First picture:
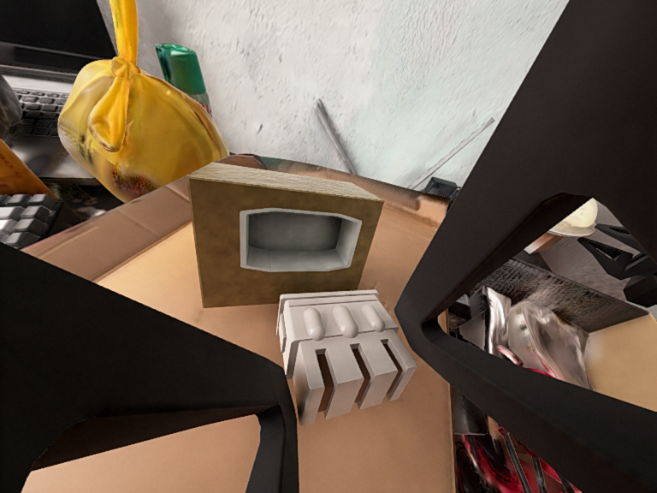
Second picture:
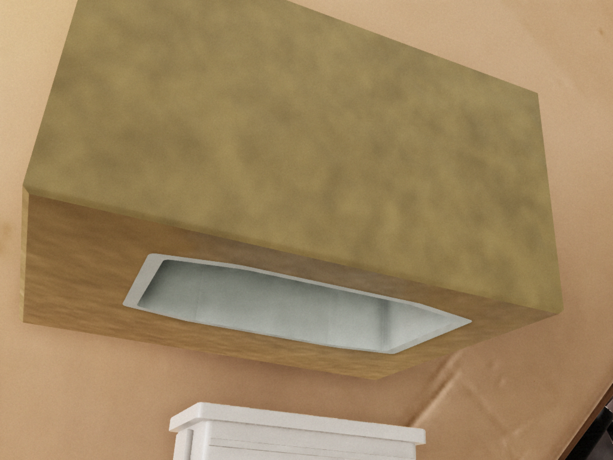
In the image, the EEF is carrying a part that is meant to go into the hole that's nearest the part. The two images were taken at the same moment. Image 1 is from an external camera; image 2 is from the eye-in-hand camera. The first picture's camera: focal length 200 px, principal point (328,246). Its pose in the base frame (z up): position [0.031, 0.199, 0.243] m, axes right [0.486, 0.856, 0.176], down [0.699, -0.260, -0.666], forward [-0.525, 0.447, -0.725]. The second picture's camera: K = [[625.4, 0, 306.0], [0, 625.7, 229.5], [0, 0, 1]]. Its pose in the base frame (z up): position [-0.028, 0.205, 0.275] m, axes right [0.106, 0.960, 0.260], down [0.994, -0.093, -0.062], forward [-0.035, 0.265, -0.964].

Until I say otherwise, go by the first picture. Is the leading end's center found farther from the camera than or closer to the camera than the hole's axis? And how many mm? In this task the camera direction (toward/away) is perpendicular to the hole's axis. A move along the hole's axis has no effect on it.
Farther, 29 mm
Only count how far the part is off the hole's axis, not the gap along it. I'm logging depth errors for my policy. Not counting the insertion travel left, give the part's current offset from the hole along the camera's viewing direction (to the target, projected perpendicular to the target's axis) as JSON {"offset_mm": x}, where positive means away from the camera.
{"offset_mm": 29}
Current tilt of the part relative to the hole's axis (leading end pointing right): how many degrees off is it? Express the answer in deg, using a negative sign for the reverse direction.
-0.8
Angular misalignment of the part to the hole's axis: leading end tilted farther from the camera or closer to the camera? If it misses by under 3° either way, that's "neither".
neither
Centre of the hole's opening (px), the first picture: (303,243)
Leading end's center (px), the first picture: (328,310)
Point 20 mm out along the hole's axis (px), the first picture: (314,271)
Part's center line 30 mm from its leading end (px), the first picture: (355,379)
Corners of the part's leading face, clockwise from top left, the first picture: (280,293), (376,289), (364,322), (276,332)
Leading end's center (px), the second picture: (297,423)
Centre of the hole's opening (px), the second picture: (294,313)
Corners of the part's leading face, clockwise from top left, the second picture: (169,417), (198,400), (427,429), (371,439)
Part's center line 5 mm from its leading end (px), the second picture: (295,451)
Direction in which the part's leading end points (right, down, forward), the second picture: [0.05, -0.90, 0.43]
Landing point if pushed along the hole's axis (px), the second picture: (301,360)
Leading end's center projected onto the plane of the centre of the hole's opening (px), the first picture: (321,292)
